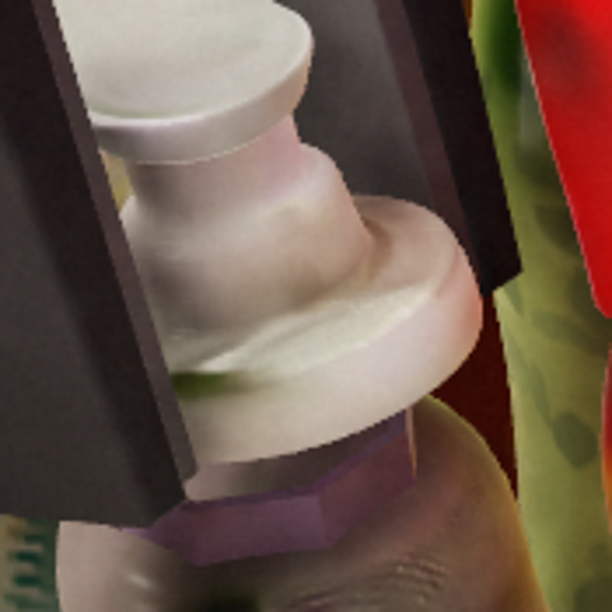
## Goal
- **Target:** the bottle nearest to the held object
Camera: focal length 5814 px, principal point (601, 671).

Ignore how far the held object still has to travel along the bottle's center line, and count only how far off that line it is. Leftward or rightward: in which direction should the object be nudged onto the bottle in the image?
Leftward
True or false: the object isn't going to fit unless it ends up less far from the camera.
False
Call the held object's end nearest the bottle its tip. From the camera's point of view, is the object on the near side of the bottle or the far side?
The near side.
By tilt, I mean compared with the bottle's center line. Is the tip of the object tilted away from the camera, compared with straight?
No
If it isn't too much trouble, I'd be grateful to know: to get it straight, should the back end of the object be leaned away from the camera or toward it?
Toward
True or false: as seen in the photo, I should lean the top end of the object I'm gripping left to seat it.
False
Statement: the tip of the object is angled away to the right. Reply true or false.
true
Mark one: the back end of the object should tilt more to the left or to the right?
right
